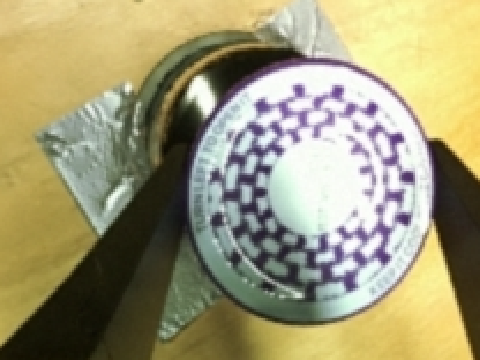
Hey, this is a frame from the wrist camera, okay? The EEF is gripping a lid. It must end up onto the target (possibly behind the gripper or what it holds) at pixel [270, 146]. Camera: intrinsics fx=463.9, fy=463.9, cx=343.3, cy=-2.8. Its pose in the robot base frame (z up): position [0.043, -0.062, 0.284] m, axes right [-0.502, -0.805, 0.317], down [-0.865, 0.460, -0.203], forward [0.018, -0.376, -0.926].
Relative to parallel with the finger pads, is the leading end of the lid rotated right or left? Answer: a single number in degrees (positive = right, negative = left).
0

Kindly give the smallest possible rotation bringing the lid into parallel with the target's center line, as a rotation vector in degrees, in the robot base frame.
[11, -4, 0]

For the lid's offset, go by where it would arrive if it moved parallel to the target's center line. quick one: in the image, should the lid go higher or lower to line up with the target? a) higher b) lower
a

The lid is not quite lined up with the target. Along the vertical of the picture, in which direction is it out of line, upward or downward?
Downward

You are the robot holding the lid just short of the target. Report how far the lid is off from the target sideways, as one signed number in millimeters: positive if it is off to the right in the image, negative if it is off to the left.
+9.1 mm

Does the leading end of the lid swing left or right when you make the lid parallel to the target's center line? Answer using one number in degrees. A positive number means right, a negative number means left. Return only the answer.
-11

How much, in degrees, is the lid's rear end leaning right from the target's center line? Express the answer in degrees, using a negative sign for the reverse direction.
-11

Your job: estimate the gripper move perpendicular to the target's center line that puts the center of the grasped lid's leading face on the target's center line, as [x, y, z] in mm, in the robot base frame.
[11.7, 3.5, 0.0]

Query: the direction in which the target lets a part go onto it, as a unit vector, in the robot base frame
[0.00, 0.00, -1.00]

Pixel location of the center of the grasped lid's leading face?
[312, 181]

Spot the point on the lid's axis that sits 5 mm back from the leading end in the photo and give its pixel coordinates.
[313, 185]

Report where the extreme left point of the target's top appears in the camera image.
[163, 149]

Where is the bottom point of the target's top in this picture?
[267, 256]

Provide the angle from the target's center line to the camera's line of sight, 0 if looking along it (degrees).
11

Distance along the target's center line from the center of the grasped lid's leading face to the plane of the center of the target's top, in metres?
Hard to tell when looking along the axis: probably 0.0050 to 0.0210 m. A side view would help.

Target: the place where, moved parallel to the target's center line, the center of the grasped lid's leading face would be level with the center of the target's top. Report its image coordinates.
[299, 173]
